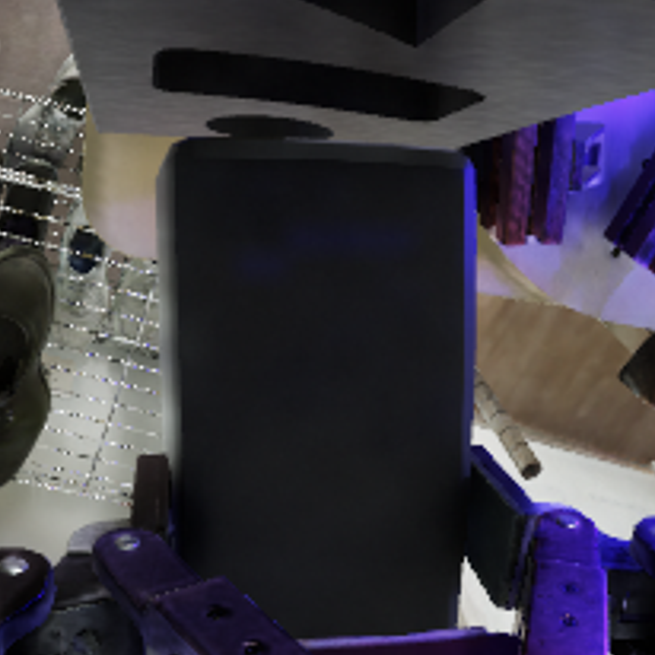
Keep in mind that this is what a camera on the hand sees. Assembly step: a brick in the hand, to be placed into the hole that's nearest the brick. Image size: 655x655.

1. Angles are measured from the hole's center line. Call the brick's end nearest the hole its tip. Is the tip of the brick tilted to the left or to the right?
The tip is tilted to the left.
